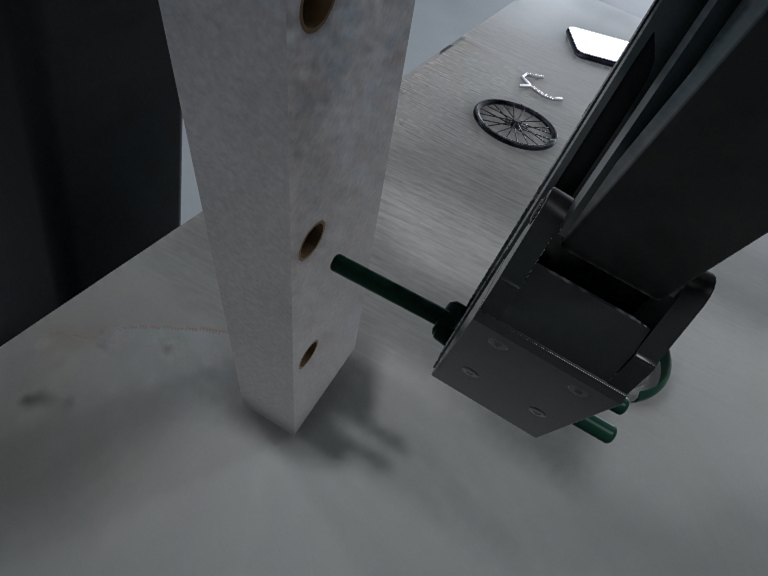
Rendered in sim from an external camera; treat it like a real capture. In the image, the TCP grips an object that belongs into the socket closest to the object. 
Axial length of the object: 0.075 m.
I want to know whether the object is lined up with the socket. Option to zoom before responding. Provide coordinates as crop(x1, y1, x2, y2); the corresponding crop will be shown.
crop(280, 130, 460, 310)
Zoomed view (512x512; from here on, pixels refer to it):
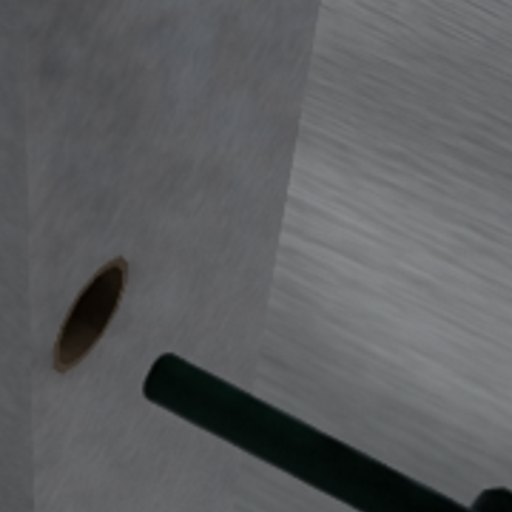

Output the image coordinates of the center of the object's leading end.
[150, 371]

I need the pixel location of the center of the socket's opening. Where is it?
[91, 315]

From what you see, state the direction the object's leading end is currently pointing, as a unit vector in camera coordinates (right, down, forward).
[-0.87, -0.49, 0.11]

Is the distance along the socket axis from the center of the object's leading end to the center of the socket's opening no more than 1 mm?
No

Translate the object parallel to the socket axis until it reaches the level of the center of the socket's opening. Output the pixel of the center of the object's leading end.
[93, 339]

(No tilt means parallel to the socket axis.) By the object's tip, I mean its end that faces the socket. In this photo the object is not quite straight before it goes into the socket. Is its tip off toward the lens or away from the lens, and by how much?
Toward the lens, 4°

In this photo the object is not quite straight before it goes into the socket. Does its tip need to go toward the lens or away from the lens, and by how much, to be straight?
Away from the lens, 4°

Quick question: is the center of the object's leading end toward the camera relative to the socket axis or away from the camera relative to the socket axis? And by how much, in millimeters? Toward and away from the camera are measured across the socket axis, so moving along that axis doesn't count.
Away, 3.5 mm

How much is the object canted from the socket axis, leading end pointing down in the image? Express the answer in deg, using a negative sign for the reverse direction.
0

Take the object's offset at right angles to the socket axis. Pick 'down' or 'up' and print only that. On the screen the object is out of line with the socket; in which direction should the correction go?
up
